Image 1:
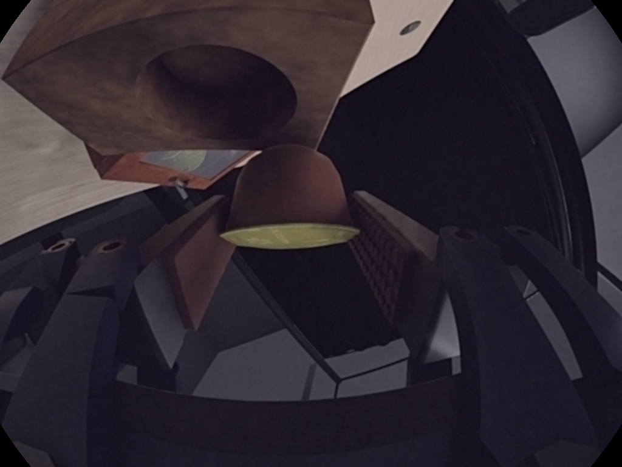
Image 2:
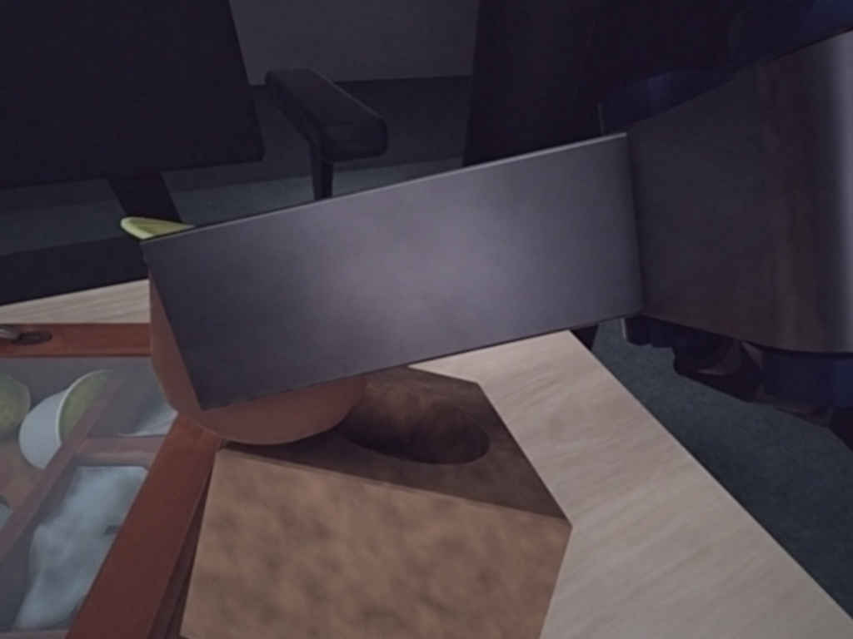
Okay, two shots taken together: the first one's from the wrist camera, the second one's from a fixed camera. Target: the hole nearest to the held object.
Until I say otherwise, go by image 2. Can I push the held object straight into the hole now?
No. Swing the held object's rear end 3 degrees left and 3 degrees farther from the camera, pivoting on its leading end. Move the held object 34.3 mm right and 21.5 mm farther from the camera. Then guide it straight in.
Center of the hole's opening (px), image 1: [214, 104]
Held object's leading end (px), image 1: [288, 155]
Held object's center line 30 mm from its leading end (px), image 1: [289, 228]
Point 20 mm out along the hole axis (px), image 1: [202, 166]
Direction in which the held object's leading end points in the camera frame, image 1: [-0.04, -0.99, 0.15]
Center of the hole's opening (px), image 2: [404, 418]
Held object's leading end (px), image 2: [256, 419]
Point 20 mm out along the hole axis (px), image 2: [421, 350]
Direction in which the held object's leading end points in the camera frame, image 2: [-0.30, 0.95, 0.14]
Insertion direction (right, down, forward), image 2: [-0.24, 0.97, 0.09]
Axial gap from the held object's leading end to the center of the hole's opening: 2.0 mm
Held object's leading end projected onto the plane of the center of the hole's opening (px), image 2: [254, 428]
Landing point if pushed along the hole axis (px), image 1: [288, 151]
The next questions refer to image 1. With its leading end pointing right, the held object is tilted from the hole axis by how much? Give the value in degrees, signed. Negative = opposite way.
-3
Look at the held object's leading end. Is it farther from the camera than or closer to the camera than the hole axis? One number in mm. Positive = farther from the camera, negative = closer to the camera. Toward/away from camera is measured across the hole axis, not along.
29.8
